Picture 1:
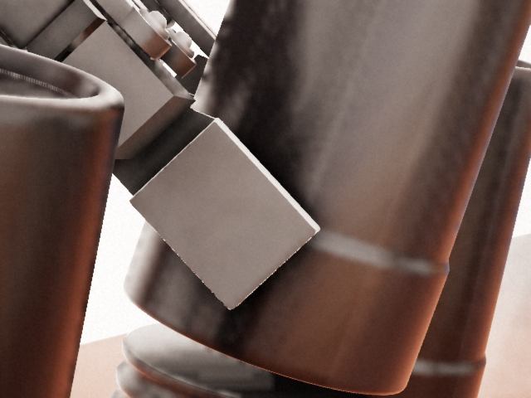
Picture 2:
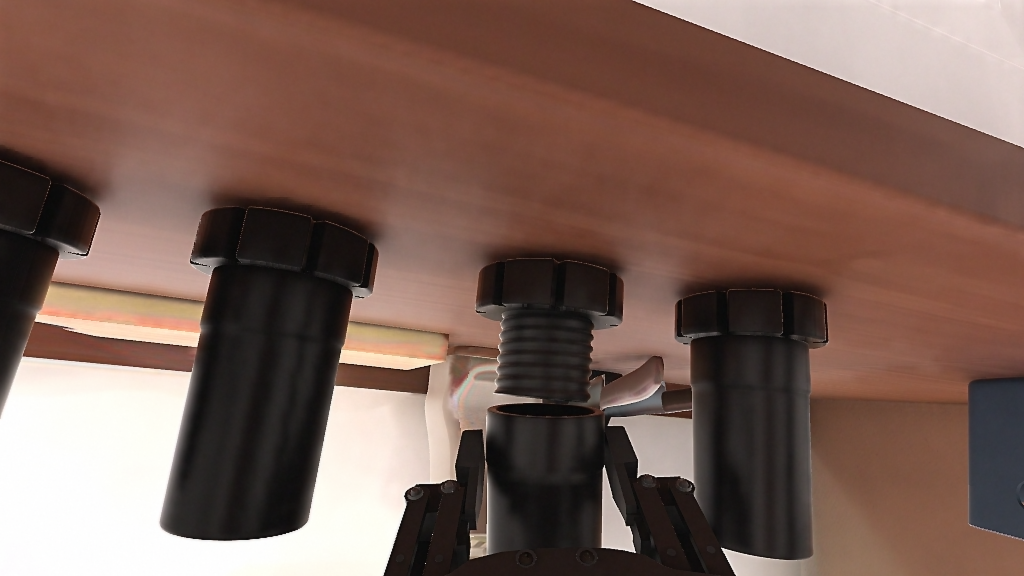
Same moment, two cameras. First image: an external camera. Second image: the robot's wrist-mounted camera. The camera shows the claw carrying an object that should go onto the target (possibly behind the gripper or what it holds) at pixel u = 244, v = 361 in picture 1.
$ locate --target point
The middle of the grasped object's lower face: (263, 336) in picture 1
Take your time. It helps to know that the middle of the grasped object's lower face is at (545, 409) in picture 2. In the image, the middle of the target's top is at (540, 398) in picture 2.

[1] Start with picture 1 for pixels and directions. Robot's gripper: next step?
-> Swing the object's rear end 7 degrees left and 3 degrees towards the camera, pivoting on its leading end. Shift the object 0.002 m left and 0.002 m towards the camera. Then slide it straight on.
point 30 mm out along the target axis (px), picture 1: (290, 159)
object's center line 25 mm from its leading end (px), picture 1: (322, 173)
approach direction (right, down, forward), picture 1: [-0.22, 0.96, 0.18]
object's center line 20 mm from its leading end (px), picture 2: (544, 465)
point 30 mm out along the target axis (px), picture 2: (533, 484)
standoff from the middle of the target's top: 0.004 m
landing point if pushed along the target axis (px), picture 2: (545, 399)
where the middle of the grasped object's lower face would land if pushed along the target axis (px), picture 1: (258, 360)
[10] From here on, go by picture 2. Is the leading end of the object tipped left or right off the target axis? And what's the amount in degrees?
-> 4 degrees left
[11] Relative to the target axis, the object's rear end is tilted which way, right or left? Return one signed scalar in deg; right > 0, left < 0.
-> 4
